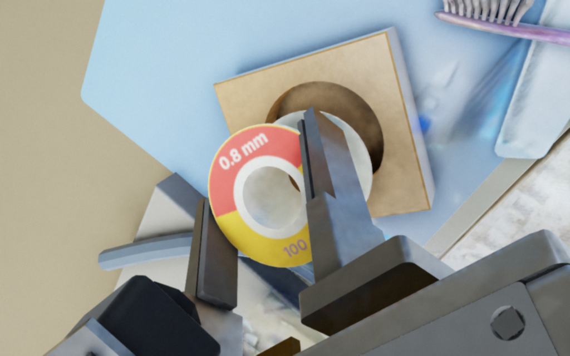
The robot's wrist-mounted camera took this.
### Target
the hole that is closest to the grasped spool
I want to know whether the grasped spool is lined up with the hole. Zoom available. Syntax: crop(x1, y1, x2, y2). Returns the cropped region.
crop(170, 0, 490, 320)
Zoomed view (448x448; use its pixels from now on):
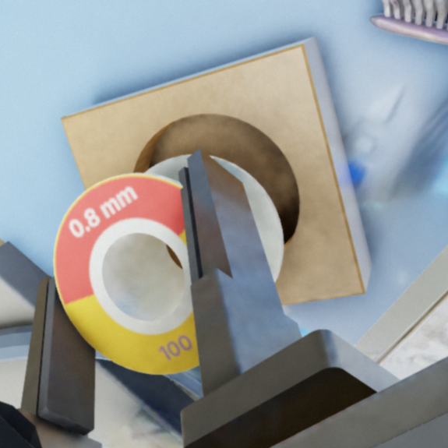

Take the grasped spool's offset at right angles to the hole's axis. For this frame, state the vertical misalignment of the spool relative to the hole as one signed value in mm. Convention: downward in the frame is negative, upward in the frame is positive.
-10.3 mm

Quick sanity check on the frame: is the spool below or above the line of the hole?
Below

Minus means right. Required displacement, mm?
-1.8 mm

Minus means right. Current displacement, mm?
1.8 mm

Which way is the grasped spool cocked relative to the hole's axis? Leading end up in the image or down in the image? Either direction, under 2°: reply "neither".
down

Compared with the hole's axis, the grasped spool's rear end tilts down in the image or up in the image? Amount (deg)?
up, 6°

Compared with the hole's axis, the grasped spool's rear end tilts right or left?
left

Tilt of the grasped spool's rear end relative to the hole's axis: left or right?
left

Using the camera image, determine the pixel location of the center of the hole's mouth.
x=211, y=201

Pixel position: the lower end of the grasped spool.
x=198, y=240

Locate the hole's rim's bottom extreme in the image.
x=209, y=280

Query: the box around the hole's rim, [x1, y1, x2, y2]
[131, 113, 299, 281]

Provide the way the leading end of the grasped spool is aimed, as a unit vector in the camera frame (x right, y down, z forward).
[0.40, -0.24, 0.88]

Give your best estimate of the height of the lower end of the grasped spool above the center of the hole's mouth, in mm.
6.2 mm

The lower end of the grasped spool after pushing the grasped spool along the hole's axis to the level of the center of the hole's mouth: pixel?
x=204, y=233
